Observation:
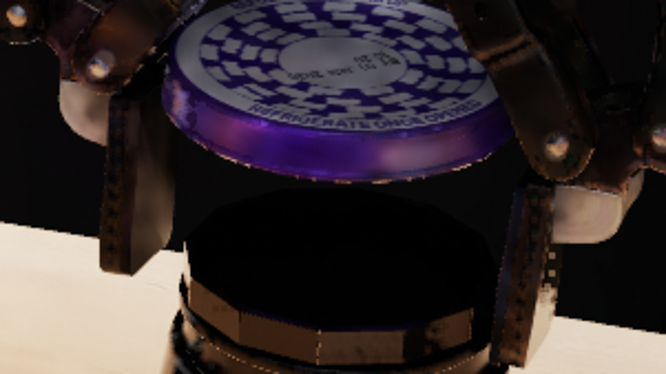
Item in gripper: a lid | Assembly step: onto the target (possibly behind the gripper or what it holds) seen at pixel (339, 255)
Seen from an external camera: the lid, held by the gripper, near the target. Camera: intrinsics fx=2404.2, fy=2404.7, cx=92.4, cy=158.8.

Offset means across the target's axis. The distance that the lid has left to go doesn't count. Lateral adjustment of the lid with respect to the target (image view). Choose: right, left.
Right

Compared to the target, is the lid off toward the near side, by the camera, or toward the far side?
Toward the far side, 5.7 mm.

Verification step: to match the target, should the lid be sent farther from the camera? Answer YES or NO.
NO

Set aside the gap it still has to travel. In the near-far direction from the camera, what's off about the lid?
It's too far from the camera.
